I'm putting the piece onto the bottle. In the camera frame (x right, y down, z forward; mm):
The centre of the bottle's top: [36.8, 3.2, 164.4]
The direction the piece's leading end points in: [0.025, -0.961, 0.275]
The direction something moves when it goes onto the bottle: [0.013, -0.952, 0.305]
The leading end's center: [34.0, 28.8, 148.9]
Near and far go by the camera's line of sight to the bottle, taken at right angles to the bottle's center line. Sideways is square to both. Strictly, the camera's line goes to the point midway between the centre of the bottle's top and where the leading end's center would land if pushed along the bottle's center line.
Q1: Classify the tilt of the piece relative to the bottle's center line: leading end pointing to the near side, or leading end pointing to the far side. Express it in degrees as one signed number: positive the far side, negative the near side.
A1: -2
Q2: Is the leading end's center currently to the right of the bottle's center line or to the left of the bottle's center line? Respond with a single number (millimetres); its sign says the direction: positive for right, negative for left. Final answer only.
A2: -0.8
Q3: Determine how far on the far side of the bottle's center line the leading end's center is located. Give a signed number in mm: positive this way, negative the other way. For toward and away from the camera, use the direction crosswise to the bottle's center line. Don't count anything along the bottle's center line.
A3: -7.4
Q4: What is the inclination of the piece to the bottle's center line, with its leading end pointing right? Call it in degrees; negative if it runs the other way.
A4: 1
